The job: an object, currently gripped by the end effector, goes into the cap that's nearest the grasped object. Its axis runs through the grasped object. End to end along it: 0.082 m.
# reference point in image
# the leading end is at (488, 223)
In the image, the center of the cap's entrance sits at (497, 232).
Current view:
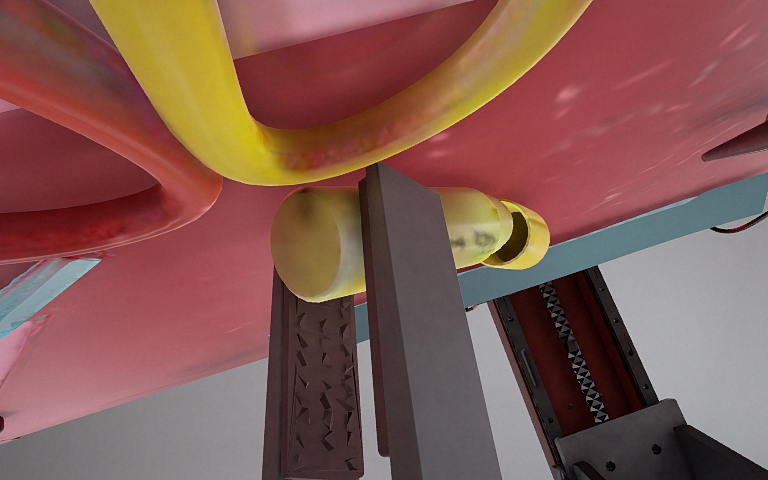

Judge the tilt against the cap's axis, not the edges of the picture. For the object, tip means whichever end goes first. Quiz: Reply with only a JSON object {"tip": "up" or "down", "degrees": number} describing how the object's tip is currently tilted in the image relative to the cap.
{"tip": "up", "degrees": 11}
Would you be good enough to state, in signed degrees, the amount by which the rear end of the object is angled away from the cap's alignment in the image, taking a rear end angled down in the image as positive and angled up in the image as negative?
+11°
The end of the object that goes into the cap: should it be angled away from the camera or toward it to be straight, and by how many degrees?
Away from the camera, 5°
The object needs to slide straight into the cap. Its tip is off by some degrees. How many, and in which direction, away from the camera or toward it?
5 degrees, toward the camera.
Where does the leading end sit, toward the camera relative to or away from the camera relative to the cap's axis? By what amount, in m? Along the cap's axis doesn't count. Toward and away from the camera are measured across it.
Away, 0.0008 m
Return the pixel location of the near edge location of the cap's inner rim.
(526, 241)
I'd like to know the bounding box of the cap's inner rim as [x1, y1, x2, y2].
[469, 202, 528, 263]
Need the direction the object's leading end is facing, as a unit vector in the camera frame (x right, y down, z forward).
[0.63, -0.08, 0.78]
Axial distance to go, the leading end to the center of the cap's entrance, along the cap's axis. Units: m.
0.0085 m
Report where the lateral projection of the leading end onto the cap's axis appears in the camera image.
(489, 230)
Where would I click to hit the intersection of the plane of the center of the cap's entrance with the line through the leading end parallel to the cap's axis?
(497, 226)
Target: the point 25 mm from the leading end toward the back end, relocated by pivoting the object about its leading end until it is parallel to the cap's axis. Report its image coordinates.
(459, 214)
